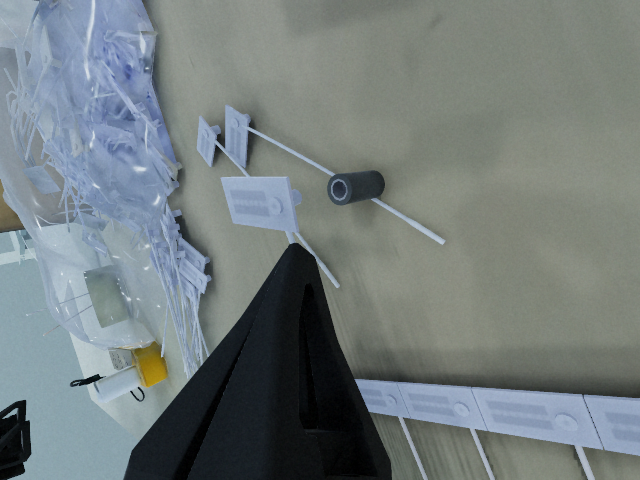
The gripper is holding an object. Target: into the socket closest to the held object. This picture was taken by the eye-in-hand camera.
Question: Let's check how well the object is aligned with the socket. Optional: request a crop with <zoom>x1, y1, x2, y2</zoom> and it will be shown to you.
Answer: <zoom>250, 120, 370, 240</zoom>
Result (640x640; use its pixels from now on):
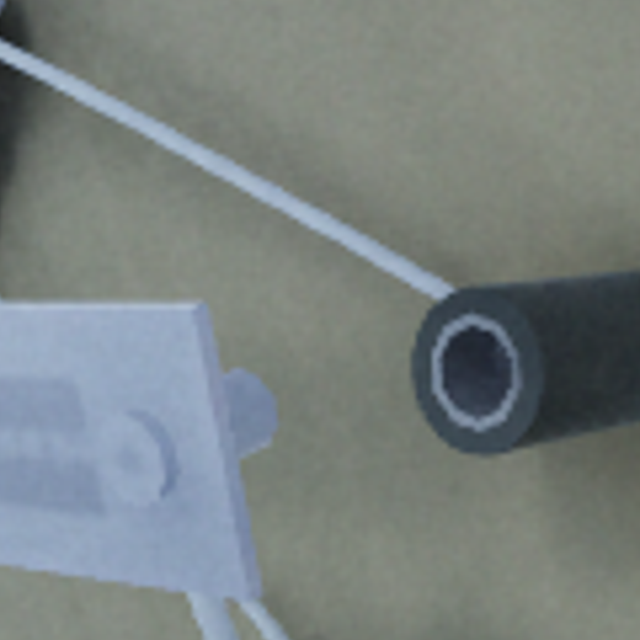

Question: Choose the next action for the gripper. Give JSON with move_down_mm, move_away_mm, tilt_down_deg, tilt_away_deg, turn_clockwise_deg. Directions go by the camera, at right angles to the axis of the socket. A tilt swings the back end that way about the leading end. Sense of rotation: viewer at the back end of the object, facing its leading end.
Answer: {"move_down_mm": 0.1, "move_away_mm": 0.2, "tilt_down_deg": -10, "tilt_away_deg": 1, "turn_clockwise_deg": 0}

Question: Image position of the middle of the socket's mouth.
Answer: (475, 372)

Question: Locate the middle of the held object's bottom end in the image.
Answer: (246, 409)

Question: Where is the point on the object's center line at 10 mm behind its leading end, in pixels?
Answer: (149, 451)

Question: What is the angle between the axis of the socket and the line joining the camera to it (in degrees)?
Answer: 39°

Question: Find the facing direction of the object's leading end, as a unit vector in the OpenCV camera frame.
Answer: [0.61, -0.39, 0.69]

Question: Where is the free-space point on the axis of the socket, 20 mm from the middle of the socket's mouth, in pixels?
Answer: (312, 399)

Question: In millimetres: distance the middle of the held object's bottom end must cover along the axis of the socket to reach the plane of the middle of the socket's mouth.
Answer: 27.1 mm

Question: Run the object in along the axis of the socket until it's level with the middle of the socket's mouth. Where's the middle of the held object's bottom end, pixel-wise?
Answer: (476, 371)

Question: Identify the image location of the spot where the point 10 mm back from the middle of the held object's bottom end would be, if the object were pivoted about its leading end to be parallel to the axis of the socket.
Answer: (141, 426)

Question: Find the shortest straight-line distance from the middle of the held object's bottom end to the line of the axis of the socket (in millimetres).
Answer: 0.2 mm
